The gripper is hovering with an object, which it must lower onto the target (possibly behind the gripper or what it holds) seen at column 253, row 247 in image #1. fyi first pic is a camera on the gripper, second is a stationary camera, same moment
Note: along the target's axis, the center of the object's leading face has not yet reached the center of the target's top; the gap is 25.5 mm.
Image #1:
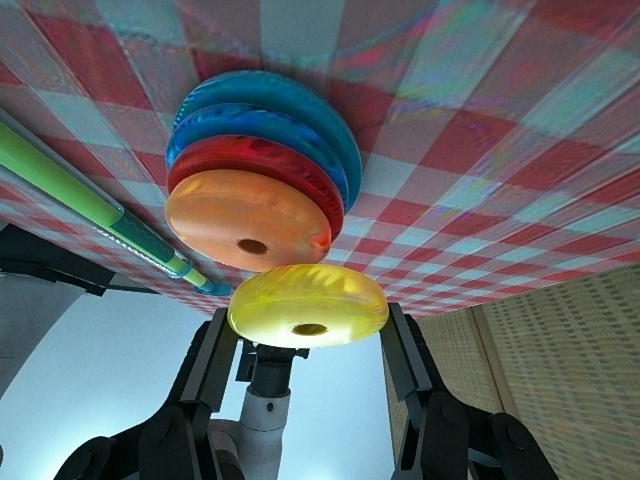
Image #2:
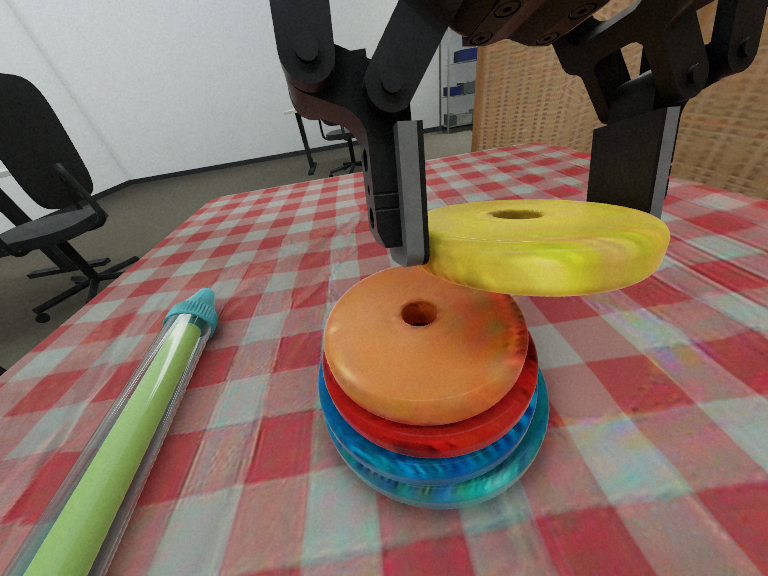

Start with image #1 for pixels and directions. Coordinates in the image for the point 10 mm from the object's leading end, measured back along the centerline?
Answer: [309, 321]

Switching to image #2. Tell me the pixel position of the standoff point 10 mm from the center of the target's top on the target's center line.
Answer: [418, 295]

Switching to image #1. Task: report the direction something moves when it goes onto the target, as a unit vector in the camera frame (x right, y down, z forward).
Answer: [0.07, -0.86, 0.51]

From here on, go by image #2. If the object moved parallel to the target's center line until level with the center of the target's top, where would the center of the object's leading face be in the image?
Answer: [503, 304]

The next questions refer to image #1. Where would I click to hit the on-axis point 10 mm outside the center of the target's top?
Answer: [248, 263]

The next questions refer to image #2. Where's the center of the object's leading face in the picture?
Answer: [512, 253]

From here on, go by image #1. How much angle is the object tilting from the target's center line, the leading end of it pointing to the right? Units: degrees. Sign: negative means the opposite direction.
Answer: -3

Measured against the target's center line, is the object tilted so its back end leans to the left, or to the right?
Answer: right

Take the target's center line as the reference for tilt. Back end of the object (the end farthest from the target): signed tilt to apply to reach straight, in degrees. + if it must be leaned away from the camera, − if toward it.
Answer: 12°

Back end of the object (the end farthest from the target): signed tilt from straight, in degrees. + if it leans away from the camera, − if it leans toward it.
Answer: -12°

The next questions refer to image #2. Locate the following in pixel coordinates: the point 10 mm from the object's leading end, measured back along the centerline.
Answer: [515, 226]

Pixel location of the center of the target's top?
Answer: [419, 312]

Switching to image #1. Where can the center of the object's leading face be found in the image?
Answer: [309, 302]

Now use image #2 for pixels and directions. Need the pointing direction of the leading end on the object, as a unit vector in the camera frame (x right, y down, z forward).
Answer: [0.08, 0.90, 0.42]

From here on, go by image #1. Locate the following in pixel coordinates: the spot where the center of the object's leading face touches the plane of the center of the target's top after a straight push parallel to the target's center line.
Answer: [314, 259]

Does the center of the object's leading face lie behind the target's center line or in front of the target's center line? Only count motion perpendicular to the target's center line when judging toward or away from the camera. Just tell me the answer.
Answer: behind

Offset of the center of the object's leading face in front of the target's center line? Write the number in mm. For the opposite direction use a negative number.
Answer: -1.7

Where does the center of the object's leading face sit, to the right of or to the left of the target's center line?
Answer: right

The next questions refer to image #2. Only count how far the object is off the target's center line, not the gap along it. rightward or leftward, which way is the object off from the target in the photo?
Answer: rightward

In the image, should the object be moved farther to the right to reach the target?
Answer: No
